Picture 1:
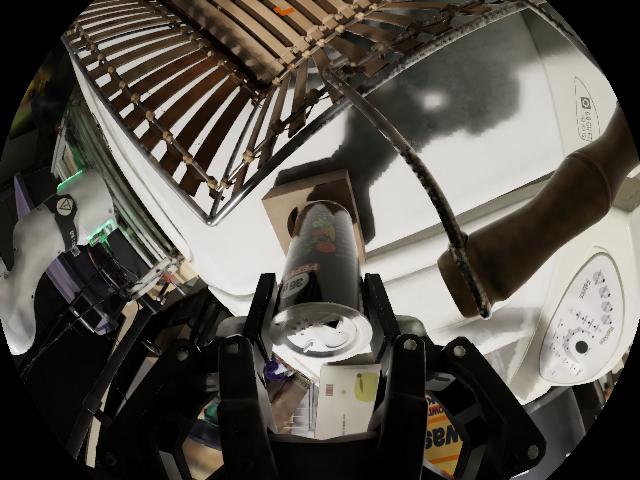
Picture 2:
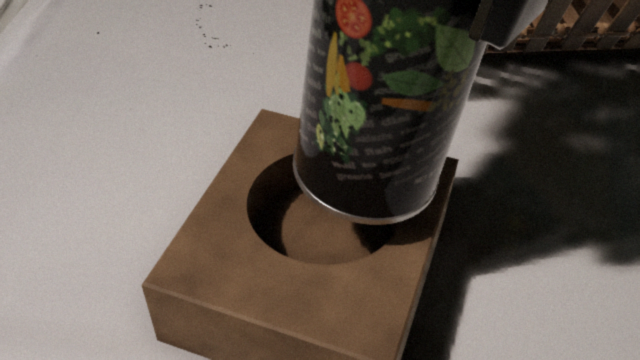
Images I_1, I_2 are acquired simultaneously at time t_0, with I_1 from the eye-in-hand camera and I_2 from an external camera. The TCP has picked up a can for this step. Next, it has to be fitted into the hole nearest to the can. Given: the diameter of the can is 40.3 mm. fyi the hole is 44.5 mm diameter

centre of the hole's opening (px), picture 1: [315, 227]
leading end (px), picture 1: [323, 226]
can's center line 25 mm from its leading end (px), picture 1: [323, 245]
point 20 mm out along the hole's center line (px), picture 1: [311, 241]
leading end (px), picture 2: [365, 168]
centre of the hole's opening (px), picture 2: [324, 202]
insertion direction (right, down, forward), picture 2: [-0.03, 0.70, 0.71]
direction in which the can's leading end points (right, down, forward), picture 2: [-0.11, 0.68, 0.72]
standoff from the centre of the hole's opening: 12 mm
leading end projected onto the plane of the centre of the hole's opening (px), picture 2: [362, 197]
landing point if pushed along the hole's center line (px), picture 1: [325, 218]
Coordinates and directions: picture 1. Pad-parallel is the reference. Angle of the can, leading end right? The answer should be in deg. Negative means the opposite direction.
2
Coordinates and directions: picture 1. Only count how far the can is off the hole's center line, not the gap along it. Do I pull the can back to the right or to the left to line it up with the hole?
left
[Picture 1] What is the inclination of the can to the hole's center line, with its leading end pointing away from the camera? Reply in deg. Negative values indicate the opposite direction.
3
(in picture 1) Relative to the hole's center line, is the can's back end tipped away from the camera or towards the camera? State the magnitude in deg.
3° towards
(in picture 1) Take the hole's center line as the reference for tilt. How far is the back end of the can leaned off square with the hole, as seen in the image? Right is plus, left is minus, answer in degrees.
4°
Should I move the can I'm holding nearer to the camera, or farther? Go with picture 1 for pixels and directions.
I should move it farther.
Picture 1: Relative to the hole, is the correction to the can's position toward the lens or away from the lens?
Away from the lens
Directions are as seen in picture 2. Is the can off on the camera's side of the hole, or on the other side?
the other side
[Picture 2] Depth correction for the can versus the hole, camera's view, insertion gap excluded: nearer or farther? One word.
nearer
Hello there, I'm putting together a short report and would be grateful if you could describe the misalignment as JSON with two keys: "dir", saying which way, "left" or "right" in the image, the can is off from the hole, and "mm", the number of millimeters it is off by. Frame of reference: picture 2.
{"dir": "right", "mm": 11}
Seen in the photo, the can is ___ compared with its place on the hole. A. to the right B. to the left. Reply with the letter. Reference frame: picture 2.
A
